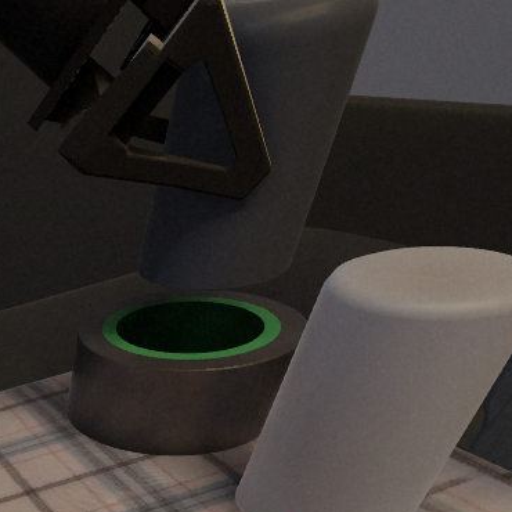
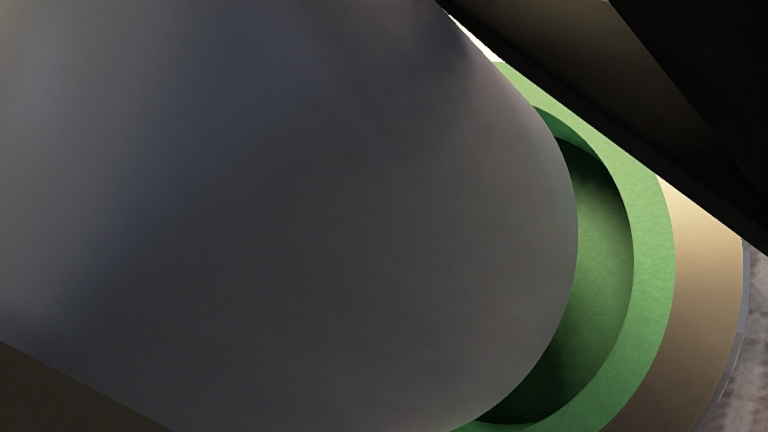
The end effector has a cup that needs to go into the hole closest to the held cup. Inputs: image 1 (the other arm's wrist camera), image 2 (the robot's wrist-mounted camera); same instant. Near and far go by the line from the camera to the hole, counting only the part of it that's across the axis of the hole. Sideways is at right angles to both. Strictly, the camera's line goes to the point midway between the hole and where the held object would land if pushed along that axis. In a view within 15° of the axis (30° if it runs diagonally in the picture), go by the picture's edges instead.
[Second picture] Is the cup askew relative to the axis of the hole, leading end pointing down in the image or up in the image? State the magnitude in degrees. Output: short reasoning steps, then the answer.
Leading end at (378, 238)
50 mm back along its center line: (206, 185)
If it were straight, that would be at (201, 190)
The difference has a component of 6.0 px up in the image
At about 8.03 px/mm, that's 6.0 / 8.03 = 0.7 mm
Its tail end leans asin(0.7 / 50) = 1° that way, so its leading end points down in the image
Answer: Down, 1°
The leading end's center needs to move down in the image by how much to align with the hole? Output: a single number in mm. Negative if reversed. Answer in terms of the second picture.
0.5
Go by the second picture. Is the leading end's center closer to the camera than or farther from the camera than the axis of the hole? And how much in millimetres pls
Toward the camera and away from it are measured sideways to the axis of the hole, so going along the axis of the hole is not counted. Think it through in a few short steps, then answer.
The second picture: leading end at (378, 238), hole at (453, 261)
The first picture: leading end at (210, 264), hole at (187, 325)
Let g be the gap along the axis, d the offset away from the second picture's camera, and s the offset downward in the second picture
s ≈ -0.5 mm
In the second picture it looks 14.3 mm out along the axis: 0.36 g + 0.93 d = 14.3
In the first picture it looks 29.3 mm out along the axis: 0.94 g + 0.2 d + 0.29 s = 29.3
Solving: g = 30.6 mm, d = 3.5 mm
Answer: Farther, 3.5 mm
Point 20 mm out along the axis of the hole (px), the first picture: (198, 287)
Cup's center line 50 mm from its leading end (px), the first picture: (243, 149)
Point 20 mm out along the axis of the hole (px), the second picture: (417, 251)
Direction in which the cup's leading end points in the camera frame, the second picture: [0.42, 0.16, 0.89]
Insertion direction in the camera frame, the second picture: [0.43, 0.15, 0.89]
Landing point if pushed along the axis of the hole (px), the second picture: (440, 255)
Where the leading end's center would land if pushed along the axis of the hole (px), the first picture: (193, 324)
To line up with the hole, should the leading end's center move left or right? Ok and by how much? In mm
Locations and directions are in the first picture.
Left, 3.1 mm
